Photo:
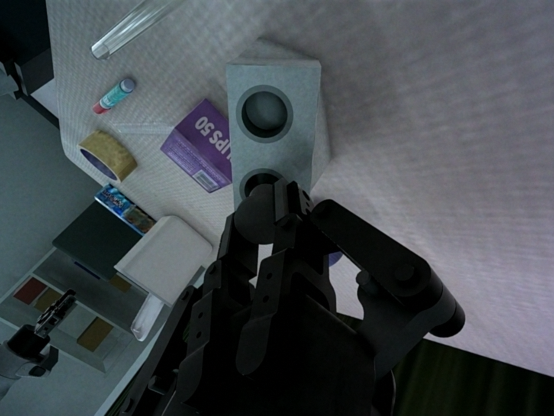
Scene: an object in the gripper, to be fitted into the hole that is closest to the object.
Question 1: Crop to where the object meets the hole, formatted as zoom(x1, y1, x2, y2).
zoom(230, 160, 330, 260)
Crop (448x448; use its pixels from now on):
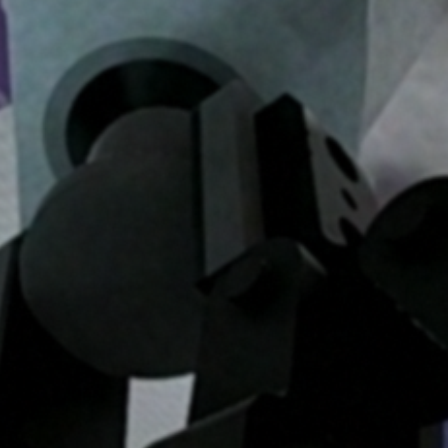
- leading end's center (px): (165,173)
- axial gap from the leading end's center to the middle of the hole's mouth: 8.1 mm
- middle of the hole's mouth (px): (154,141)
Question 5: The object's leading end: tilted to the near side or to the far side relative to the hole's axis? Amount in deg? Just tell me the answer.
0°
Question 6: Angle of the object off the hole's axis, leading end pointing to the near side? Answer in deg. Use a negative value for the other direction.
0
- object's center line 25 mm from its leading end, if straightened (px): (146,273)
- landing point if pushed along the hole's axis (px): (171,145)
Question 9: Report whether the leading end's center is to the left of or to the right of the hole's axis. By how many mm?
right, 2.4 mm
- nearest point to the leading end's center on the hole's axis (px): (148,168)
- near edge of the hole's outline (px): (171,60)
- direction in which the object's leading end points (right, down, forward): [0.07, -0.51, 0.86]
